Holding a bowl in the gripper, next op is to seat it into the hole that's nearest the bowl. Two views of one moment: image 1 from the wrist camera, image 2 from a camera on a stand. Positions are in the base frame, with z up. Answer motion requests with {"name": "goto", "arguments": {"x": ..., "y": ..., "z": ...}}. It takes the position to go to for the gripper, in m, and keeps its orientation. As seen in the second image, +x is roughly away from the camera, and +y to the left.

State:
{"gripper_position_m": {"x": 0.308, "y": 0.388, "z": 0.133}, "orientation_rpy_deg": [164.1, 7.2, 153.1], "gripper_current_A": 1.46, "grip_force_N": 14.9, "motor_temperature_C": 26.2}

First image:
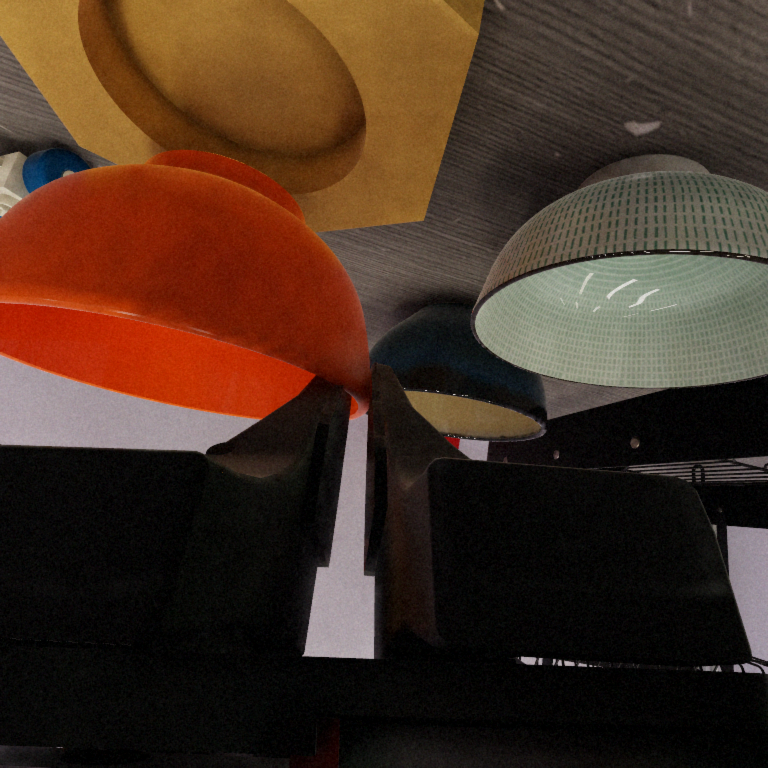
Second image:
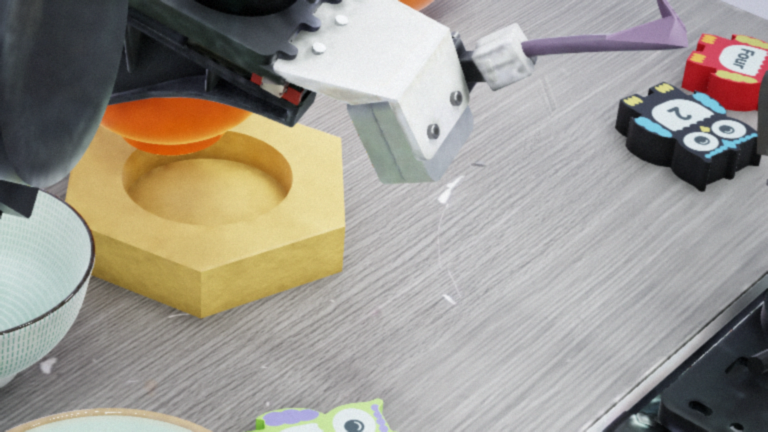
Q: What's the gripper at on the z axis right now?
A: 0.133 m
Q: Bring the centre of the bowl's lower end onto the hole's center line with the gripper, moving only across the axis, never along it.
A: {"name": "goto", "arguments": {"x": 0.298, "y": 0.371, "z": 0.133}}
